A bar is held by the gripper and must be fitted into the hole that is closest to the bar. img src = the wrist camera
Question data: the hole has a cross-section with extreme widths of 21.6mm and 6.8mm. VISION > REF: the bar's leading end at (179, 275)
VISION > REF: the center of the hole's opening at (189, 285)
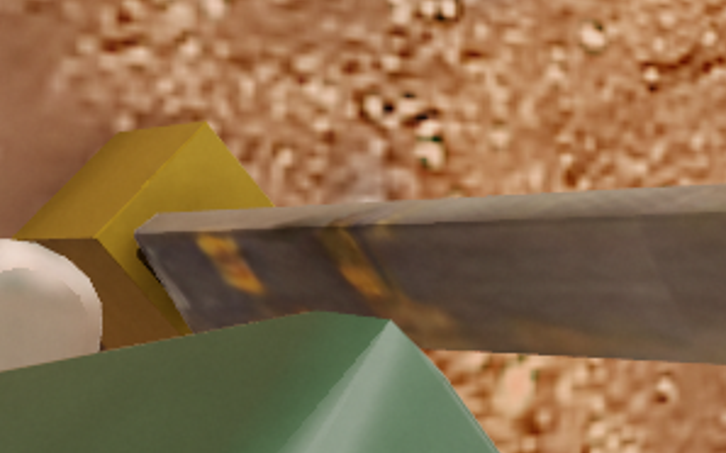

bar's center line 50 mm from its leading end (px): (358, 276)
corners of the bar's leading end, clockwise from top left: (131, 233), (161, 210), (225, 316), (197, 340)
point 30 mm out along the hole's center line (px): (294, 285)
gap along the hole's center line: 1.8 mm
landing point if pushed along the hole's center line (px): (173, 275)
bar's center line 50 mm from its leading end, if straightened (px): (365, 274)
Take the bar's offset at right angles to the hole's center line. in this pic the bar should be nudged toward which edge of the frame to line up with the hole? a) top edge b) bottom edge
b
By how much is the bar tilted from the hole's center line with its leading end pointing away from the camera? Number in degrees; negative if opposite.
1
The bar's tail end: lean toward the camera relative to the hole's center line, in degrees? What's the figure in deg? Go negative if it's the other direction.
1
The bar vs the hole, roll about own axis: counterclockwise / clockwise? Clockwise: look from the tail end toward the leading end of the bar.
clockwise
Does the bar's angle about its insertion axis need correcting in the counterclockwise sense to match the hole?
Yes.
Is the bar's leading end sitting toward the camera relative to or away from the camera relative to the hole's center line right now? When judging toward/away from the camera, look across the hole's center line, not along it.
toward
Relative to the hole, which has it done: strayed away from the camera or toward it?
toward
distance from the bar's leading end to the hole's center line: 3.4 mm
